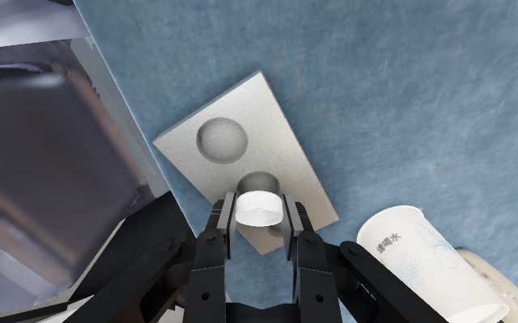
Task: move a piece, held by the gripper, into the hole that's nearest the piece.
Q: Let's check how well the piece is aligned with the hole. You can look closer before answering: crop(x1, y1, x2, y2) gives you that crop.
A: crop(200, 130, 300, 230)
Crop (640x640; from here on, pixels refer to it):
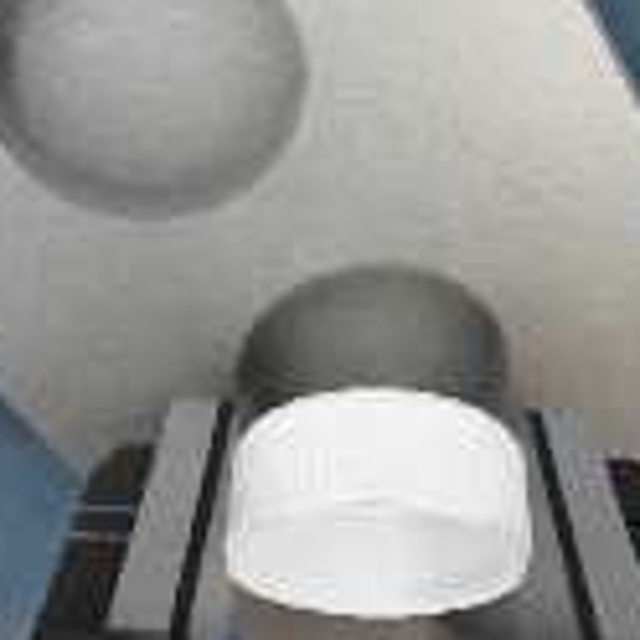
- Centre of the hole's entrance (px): (373, 381)
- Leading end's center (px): (378, 448)
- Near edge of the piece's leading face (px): (358, 380)
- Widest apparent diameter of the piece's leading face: 280 px
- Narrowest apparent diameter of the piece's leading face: 123 px
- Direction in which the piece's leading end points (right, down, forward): [0.01, -0.80, 0.60]
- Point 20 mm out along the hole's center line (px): (390, 497)
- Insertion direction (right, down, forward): [-0.09, -0.48, 0.87]
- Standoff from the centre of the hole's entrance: 12.2 mm
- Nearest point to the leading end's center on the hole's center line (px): (383, 448)
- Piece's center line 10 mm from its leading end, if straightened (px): (388, 511)
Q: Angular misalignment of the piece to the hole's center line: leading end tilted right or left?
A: Right
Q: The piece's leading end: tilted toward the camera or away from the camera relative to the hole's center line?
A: Toward
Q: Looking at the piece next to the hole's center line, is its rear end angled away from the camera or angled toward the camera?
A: Away
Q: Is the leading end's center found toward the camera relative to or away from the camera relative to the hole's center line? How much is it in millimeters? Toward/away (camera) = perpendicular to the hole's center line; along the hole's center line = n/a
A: 0.1 mm toward
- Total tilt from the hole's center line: 25 degrees
